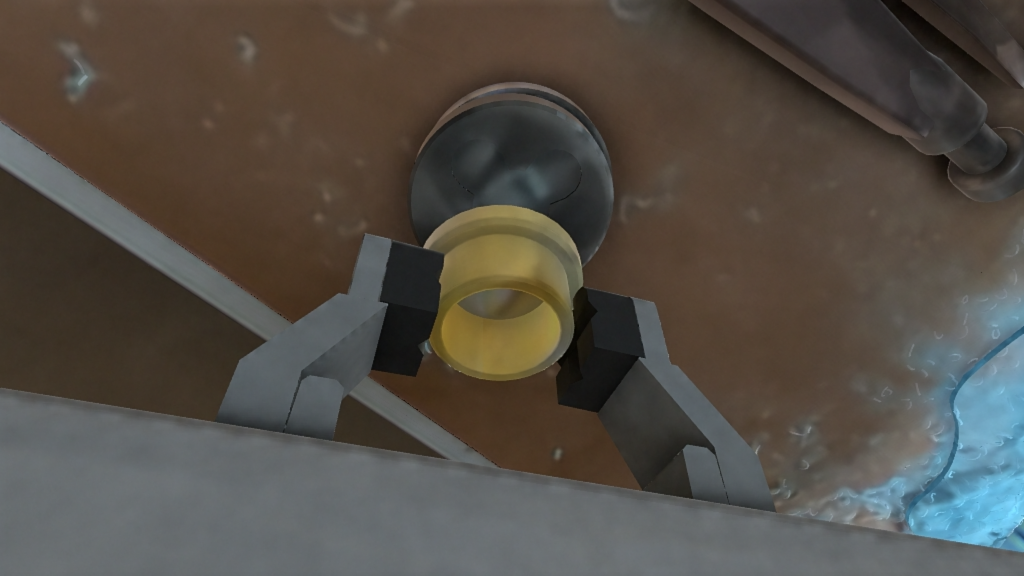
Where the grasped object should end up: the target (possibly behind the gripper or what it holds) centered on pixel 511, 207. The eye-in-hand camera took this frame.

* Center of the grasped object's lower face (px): (499, 274)
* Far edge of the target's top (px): (520, 298)
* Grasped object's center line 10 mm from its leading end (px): (500, 306)
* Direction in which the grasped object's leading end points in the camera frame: [-0.03, -0.64, 0.77]
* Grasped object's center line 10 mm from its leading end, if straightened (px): (501, 297)
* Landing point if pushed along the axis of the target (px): (496, 229)
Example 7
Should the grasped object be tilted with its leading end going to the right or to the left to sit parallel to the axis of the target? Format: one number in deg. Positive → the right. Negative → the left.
-2
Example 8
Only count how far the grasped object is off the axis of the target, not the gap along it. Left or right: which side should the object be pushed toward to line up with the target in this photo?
right
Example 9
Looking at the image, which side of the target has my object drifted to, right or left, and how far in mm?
Left, 4.1 mm
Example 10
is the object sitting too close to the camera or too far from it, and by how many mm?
too far from the camera, 5.2 mm
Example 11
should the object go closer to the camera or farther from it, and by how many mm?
closer to the camera, 5.2 mm
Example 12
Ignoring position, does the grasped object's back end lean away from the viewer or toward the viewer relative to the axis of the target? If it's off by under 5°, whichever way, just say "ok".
Away
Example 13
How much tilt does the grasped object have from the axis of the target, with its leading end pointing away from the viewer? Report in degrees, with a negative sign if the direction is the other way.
-12
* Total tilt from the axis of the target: 13°
